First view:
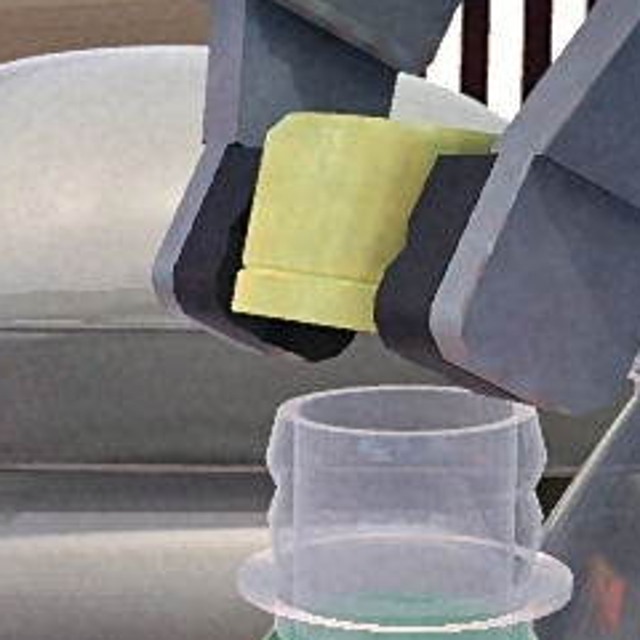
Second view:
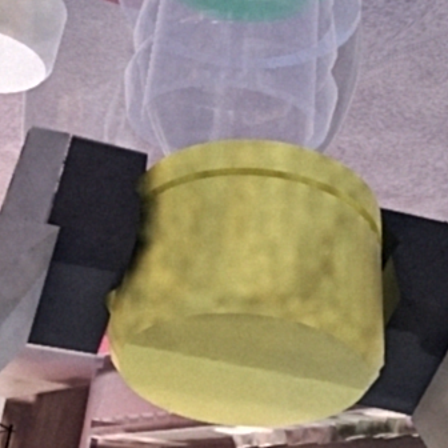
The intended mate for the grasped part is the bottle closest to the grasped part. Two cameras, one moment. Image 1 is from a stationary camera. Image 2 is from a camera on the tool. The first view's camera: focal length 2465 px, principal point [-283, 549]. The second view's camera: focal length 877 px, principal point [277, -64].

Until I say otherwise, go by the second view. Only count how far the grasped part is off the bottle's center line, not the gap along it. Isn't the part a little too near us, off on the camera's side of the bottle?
No
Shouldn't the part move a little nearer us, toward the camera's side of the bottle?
Yes
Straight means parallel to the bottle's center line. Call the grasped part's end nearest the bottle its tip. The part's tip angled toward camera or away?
away
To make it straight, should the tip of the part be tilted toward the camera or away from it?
The tip should be tilted 14° toward the camera.
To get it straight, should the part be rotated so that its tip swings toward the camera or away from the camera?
Toward the camera
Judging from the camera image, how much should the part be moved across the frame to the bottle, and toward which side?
5 mm toward the left
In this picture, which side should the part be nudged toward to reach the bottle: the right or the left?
It should be nudged toward the left.
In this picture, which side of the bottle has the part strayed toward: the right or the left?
It has strayed toward the right.
